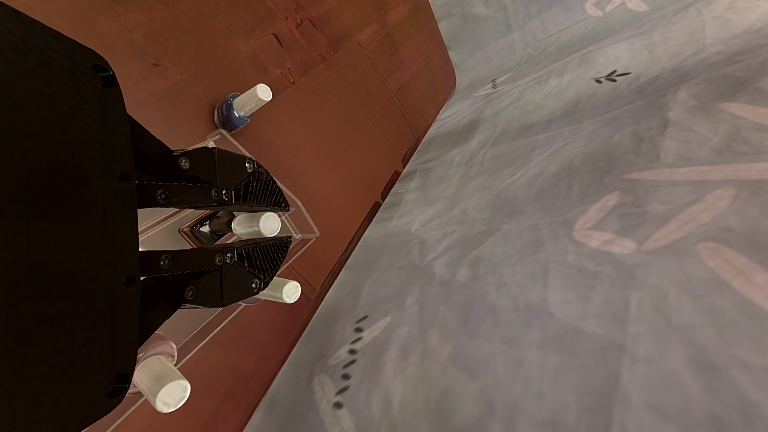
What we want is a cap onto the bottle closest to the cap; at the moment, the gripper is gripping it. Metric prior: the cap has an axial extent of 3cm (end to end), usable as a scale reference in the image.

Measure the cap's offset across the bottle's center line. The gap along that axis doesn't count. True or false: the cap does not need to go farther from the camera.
False
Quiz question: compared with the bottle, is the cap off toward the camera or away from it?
Toward it
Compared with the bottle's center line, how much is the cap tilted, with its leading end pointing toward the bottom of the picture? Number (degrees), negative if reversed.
-1
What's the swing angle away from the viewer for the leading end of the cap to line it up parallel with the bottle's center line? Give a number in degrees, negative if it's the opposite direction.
5
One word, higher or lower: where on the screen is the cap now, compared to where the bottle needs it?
lower
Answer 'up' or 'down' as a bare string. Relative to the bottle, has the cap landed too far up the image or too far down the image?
down
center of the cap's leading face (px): [243, 226]
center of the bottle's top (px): [234, 224]
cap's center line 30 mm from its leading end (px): [270, 224]
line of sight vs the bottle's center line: 23 degrees
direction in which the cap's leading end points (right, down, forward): [-0.83, 0.06, 0.56]
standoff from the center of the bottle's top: 0.0228 m
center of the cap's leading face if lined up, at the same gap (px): [248, 222]
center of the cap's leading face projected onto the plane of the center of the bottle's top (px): [229, 227]
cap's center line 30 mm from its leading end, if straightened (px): [266, 224]
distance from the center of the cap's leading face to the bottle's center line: 0.0040 m
